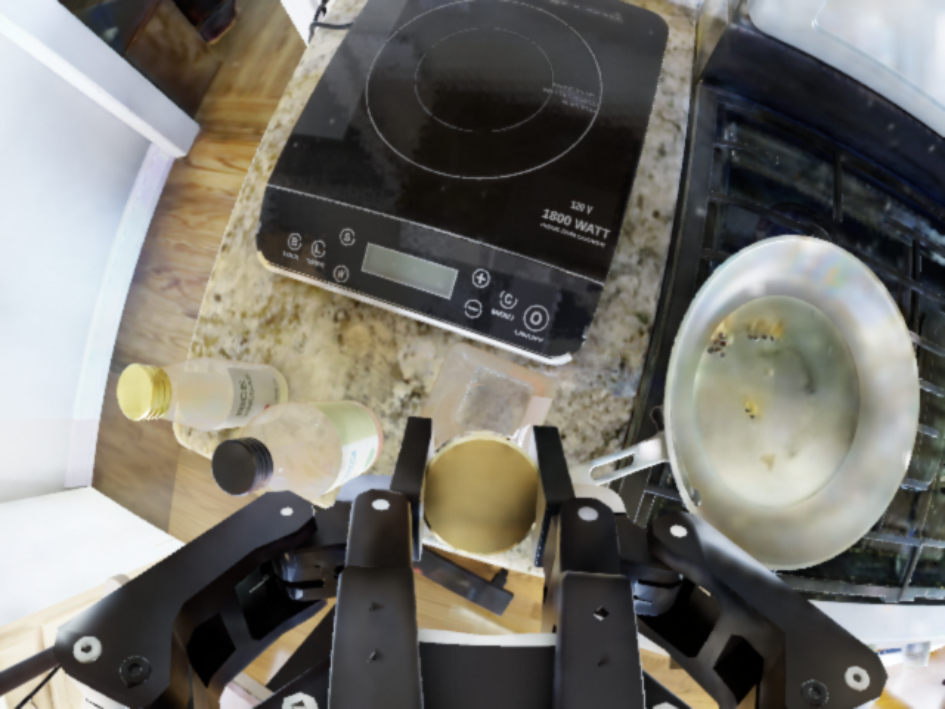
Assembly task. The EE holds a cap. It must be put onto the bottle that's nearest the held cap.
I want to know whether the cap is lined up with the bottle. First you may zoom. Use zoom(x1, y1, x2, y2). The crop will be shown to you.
zoom(350, 370, 640, 660)
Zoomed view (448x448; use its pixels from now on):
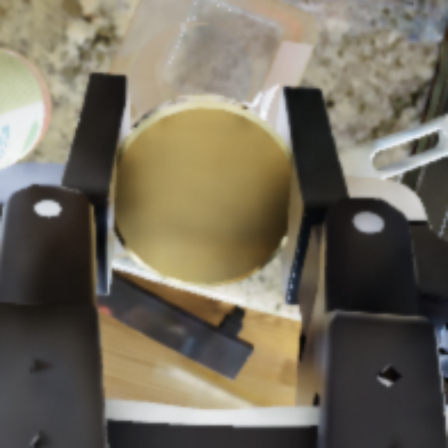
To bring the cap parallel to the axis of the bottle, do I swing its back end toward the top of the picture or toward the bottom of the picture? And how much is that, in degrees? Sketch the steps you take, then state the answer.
Leading end at (201, 178)
10 mm back along its center line: (203, 189)
If it were straight, that would be at (198, 190)
The difference has a component of 0.4 px toward the top of the picture
At about 5.81 px/mm, that's 0.4 / 5.81 = 0.1 mm
Its back end leans asin(0.1 / 10) = 1° that way, so its leading end points toward the bottom of the picture
Answer: down, 1 degree
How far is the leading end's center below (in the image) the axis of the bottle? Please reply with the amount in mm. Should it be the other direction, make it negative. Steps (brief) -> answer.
Leading end at (201, 178), bottle at (193, 85)
Gap along the axis ≈ 13.4 mm
Pushed straight on, it lands at (205, 165)
Its miss has a component of 80.4 px toward the bottom of the picture
Scale that way ≈ 5.01 px/mm
Offset = 80.4 / 5.01 = 16.0 mm
Answer: 16.0
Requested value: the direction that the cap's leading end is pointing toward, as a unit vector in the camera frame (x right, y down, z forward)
[-0.01, 0.08, 1.00]
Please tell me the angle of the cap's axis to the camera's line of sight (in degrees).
11 degrees
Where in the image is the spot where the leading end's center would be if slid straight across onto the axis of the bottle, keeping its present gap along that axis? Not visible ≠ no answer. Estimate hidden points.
(188, 90)
